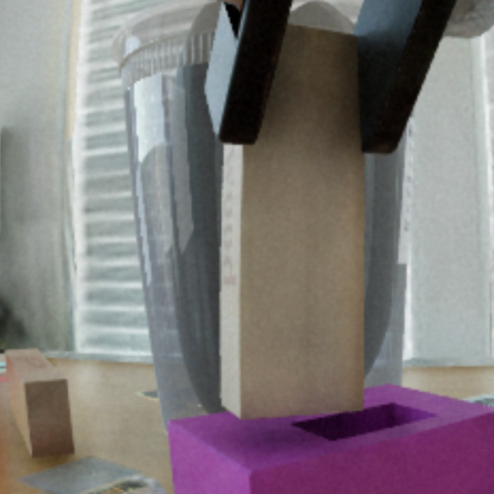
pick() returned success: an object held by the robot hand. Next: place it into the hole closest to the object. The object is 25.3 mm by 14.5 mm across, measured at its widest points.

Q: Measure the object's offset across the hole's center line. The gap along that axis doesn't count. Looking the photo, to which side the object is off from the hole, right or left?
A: Left
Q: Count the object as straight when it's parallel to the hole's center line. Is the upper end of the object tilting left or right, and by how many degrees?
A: Right, 2 degrees
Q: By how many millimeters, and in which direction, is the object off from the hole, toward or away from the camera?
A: 6 mm toward the camera
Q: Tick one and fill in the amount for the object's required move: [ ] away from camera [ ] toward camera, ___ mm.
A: Away from camera, 6 mm
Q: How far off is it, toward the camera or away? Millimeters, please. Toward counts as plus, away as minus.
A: +6 mm
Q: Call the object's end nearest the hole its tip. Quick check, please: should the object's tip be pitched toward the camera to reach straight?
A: No
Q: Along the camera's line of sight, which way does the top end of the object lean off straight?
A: Away from the camera
